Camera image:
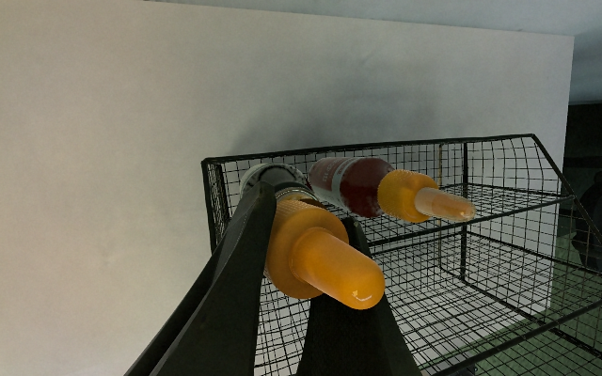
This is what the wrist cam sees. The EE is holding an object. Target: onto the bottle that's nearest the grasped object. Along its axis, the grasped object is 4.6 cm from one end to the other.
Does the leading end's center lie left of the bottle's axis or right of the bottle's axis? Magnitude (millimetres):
9.9 mm left
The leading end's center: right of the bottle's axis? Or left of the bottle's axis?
left
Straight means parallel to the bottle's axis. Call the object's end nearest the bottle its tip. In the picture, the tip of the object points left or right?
left
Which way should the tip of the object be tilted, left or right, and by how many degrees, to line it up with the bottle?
Right, 9 degrees
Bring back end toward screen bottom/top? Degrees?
Toward screen bottom, 4°
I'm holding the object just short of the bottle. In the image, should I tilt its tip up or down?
Up
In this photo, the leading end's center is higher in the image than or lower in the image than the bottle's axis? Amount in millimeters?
2.0 mm lower
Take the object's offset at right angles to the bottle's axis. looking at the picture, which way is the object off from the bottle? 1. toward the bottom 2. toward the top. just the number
1
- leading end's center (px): (289,239)
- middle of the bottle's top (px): (305,225)
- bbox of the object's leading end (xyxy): [249, 199, 323, 279]
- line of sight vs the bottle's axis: 25°
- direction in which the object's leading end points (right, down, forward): [-0.43, -0.04, 0.90]
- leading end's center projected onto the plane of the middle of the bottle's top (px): (284,232)
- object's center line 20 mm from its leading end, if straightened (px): (304,262)
